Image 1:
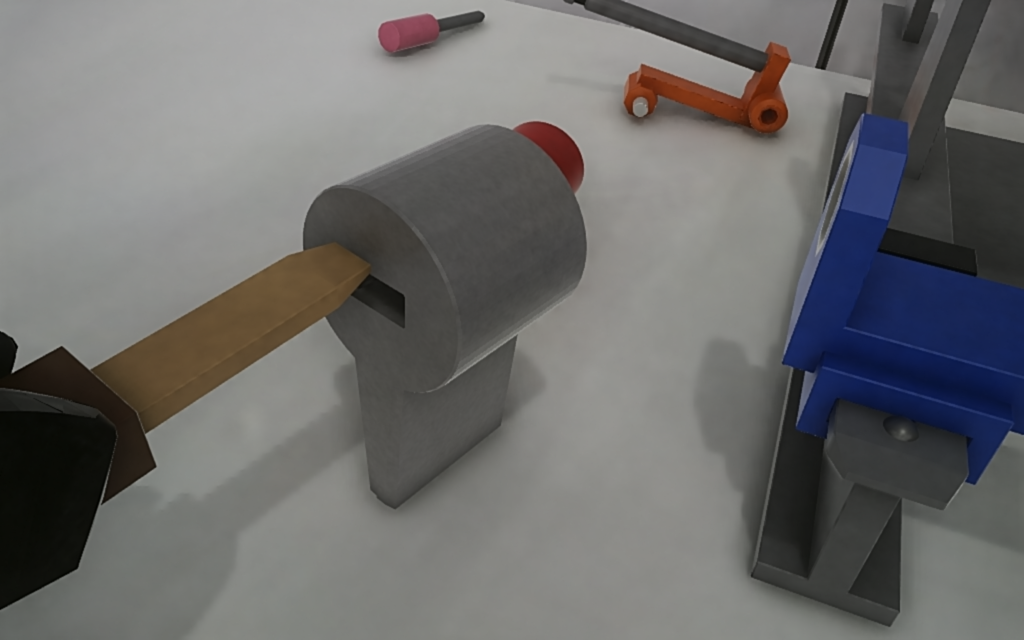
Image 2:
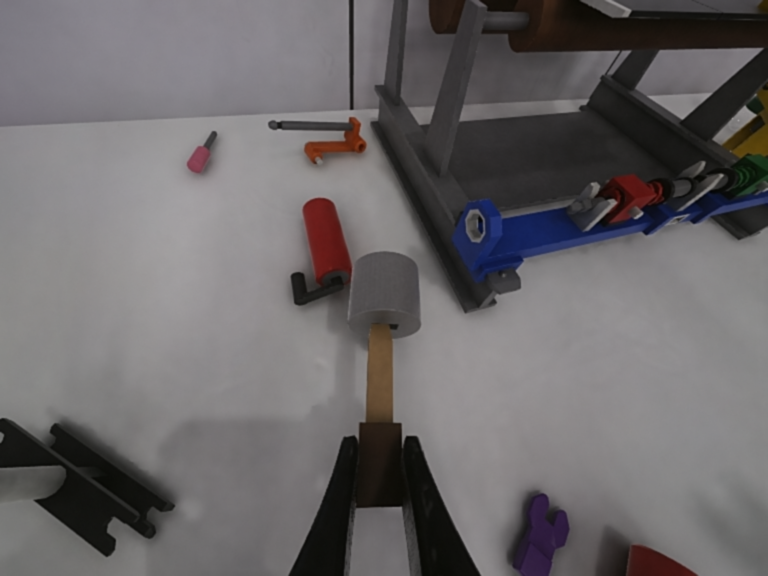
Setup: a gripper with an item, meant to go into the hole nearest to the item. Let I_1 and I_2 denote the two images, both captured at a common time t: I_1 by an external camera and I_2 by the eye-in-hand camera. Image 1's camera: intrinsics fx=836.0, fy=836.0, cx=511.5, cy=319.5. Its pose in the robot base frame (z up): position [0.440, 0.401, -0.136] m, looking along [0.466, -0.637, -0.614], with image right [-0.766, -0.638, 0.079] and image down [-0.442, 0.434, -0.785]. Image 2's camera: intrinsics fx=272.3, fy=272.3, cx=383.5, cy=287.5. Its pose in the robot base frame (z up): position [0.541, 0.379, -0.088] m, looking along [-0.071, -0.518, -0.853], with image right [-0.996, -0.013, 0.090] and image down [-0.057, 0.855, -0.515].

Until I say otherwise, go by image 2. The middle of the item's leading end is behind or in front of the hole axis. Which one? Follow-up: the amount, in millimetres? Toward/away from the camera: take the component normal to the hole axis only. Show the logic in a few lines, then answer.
Image 2: leading end at (380, 324), hole at (384, 326)
Image 1: leading end at (353, 256), hole at (375, 294)
Let g be the gap along the axis, d the offset away from image 2's camera, and s the offset to the right in image 2
s ≈ -2.2 mm
In image 2 it looks -1.1 mm out along the axis: 0.92 g + 0.39 d = -1.1
In image 1 it looks -7.5 mm across the axis (down is positive): 0.76 d + 0.65 s = -7.5
Solving: g = 2.2 mm, d = -8.0 mm
Answer: in front, 8.0 mm

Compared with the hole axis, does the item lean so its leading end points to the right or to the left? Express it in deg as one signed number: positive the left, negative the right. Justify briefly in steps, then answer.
Leading end at (380, 324)
50 mm back along its center line: (378, 434)
If it were straight, that would be at (378, 434)
The difference has a component of 0.9 px to the right
At about 2.34 px/mm, that's 0.9 / 2.34 = 0.4 mm
Its rear end leans asin(0.4 / 50) = 0° that way
Answer: 0

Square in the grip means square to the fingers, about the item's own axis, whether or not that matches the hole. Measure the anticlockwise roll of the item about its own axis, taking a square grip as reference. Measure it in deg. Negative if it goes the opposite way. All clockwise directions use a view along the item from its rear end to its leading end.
-6

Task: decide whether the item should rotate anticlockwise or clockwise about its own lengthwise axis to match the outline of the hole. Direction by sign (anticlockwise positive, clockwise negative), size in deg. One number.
3
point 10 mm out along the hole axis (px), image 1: (331, 319)
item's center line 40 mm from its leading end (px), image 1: (145, 384)
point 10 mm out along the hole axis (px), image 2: (384, 344)
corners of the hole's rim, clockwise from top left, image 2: (371, 323), (398, 324), (397, 329), (370, 328)
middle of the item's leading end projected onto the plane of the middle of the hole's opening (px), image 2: (380, 320)
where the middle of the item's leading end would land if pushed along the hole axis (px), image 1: (363, 251)

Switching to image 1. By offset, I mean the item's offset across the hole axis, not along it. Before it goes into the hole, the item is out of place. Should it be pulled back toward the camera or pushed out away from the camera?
Pushed out

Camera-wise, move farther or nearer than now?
Farther
